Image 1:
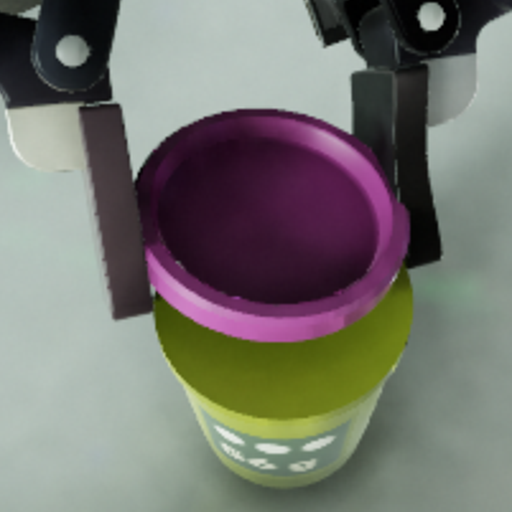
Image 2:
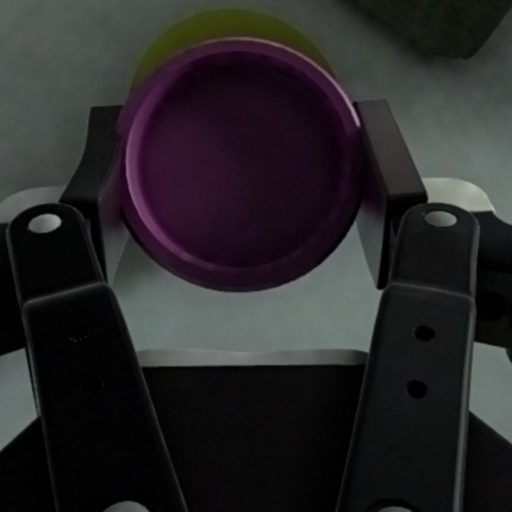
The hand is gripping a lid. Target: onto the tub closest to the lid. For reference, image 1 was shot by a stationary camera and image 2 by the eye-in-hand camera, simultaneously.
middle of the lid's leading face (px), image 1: [267, 223]
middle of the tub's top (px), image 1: [281, 294]
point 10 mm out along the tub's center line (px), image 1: [279, 265]
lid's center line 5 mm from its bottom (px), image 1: [269, 206]
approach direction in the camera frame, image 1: [0.09, 0.62, 0.78]
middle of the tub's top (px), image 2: [239, 112]
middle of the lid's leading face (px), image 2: [239, 164]
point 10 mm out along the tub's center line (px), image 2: [248, 99]
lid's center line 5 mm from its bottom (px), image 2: [239, 159]
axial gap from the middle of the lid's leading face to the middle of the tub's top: 5.2 mm
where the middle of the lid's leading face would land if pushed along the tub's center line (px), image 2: [234, 169]
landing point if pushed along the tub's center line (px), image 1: [268, 239]
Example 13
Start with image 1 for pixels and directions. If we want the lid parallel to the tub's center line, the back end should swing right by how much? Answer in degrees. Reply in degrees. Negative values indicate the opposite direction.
-9.4
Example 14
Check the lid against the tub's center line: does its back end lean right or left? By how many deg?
right, 9.4 deg
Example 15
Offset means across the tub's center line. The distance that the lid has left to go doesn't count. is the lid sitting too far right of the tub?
no
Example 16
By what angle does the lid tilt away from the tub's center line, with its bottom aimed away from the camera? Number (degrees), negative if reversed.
-2.2
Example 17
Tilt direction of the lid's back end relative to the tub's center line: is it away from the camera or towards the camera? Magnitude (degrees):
away, 2.2 deg
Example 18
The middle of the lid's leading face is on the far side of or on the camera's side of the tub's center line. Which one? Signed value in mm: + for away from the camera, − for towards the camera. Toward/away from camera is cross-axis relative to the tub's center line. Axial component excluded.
12.2
